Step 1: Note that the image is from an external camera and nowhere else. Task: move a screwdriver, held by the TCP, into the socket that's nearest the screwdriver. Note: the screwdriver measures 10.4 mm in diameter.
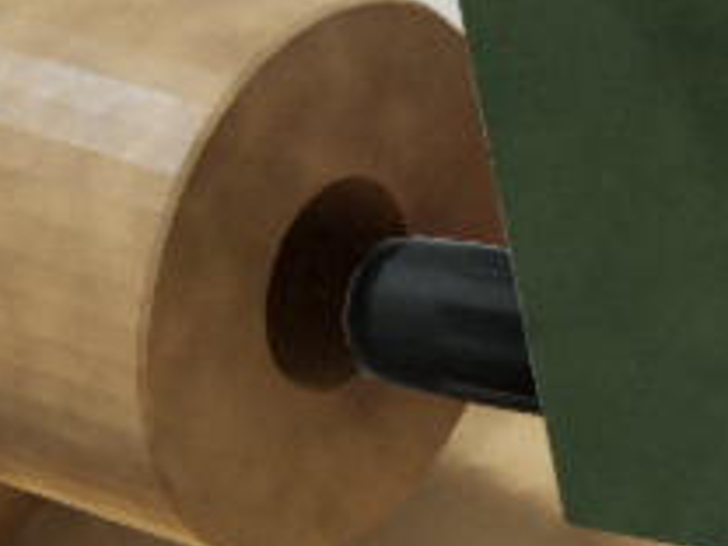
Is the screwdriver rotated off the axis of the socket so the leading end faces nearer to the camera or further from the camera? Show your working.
Leading end at (370, 305)
10 mm back along its center line: (503, 328)
If it were straight, that would be at (489, 342)
The difference has a component of 11.1 px further from the camera
At about 8.81 px/mm, that's 11.1 / 8.81 = 1.3 mm
Its rear end leans asin(1.3 / 10) = 7° that way, so its leading end points nearer to the camera
So: Nearer
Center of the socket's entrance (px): (337, 284)
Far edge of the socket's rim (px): (399, 304)
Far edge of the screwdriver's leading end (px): (402, 316)
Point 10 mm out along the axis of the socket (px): (454, 320)
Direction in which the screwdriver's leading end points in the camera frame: [-0.86, -0.17, 0.48]
